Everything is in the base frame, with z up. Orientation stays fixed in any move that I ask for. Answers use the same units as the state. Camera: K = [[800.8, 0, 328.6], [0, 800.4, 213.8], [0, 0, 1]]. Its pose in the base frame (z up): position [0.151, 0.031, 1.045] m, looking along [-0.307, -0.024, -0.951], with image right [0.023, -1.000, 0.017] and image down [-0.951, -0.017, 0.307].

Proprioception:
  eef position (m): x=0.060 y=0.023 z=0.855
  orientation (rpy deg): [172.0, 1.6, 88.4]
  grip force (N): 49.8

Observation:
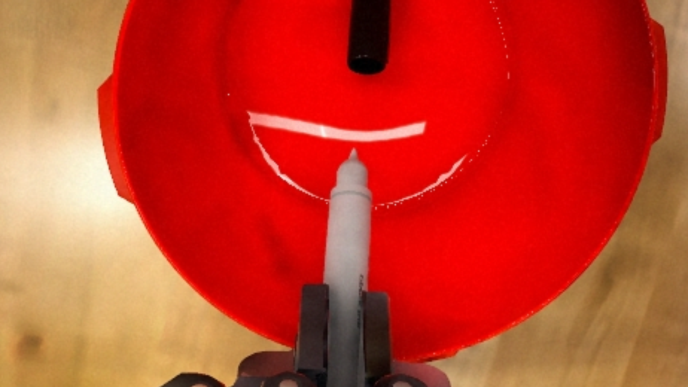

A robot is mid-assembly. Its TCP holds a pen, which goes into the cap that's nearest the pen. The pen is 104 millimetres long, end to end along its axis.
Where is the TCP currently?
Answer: x=0.060 y=0.023 z=0.855

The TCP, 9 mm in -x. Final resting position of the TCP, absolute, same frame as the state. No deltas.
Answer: x=0.051 y=0.023 z=0.855

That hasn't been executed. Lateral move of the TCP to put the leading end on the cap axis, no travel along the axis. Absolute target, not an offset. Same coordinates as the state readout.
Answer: x=0.058 y=0.021 z=0.853
